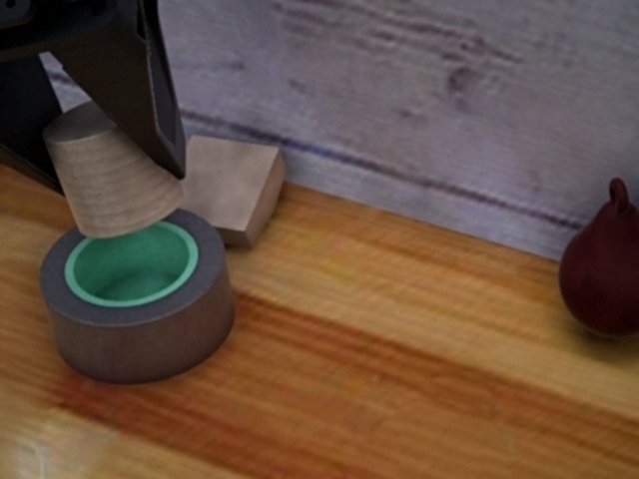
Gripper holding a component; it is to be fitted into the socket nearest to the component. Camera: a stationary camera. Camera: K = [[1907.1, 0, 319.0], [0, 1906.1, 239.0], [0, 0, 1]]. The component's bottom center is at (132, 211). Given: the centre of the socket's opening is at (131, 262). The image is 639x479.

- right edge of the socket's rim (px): (189, 249)
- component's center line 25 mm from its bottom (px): (101, 129)
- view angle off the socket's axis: 51 degrees
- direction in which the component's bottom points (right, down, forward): [0.30, 0.87, 0.40]
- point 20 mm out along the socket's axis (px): (118, 205)
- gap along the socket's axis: 18 mm
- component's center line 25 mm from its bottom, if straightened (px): (116, 137)
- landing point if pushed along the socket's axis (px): (143, 260)
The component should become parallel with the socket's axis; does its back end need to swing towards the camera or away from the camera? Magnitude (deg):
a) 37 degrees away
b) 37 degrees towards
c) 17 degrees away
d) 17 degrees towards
d
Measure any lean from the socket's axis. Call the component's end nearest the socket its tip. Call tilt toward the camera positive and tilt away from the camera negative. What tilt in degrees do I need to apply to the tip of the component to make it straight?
-17°
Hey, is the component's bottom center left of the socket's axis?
no
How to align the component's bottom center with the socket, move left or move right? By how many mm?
left, 3 mm
